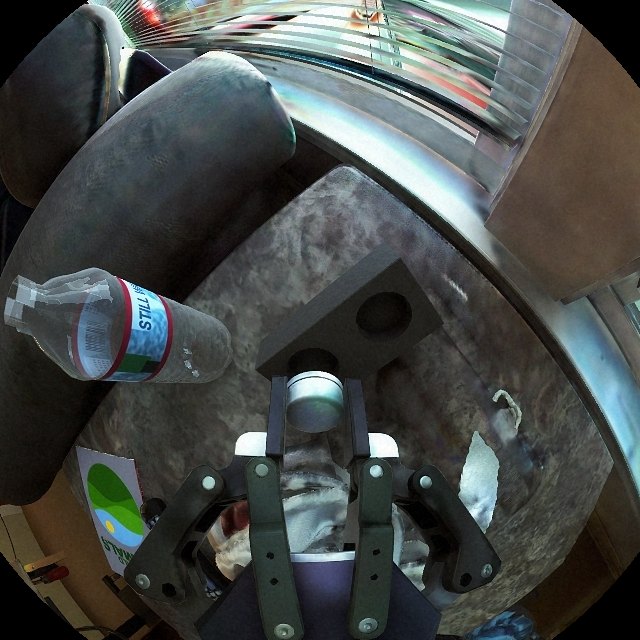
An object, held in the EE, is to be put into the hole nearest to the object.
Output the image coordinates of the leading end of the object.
(314, 392)
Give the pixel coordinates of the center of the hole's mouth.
(313, 369)
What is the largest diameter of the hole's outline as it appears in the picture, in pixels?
53
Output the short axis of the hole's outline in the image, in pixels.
40
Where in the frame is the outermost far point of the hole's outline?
(314, 388)
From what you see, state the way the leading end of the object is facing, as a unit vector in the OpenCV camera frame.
[-0.06, -0.51, 0.86]
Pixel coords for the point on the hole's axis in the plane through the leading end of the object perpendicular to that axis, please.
(314, 397)
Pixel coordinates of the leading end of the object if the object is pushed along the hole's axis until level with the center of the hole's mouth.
(312, 364)
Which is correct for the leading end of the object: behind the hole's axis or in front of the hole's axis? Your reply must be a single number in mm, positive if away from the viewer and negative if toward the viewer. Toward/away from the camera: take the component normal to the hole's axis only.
-3.1
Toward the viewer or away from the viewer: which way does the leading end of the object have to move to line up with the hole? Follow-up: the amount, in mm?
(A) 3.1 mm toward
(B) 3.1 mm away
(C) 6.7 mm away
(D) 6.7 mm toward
B
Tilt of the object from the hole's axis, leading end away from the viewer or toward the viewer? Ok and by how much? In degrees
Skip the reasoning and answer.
0°
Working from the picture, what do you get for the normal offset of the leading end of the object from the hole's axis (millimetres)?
3.1
